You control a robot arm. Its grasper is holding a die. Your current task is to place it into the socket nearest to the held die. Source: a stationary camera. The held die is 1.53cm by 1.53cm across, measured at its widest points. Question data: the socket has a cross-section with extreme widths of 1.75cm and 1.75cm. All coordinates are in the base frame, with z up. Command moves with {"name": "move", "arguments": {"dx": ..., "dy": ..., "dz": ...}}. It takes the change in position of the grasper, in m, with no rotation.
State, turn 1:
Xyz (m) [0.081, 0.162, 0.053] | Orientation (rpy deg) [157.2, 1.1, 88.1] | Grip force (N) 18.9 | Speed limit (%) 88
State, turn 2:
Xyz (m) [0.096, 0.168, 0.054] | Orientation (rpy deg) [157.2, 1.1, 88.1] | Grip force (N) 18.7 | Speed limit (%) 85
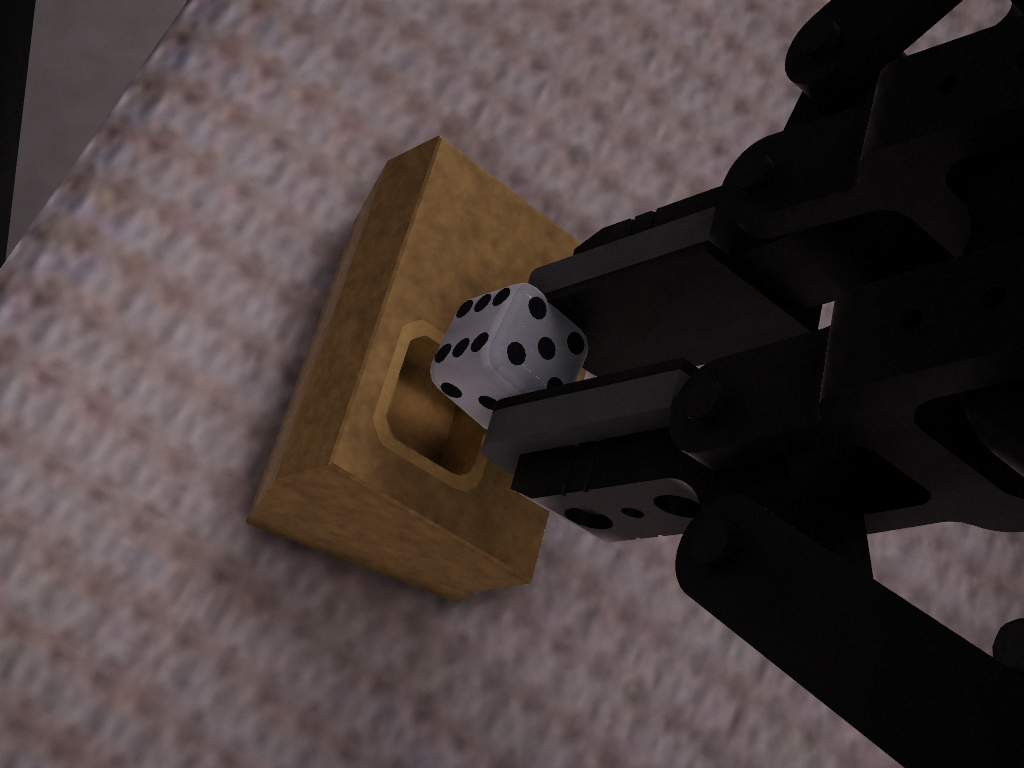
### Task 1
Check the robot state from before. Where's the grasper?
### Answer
[0.096, 0.168, 0.054]
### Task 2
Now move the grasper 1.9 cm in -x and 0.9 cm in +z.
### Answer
{"name": "move", "arguments": {"dx": -0.019, "dy": 0.000, "dz": 0.009}}
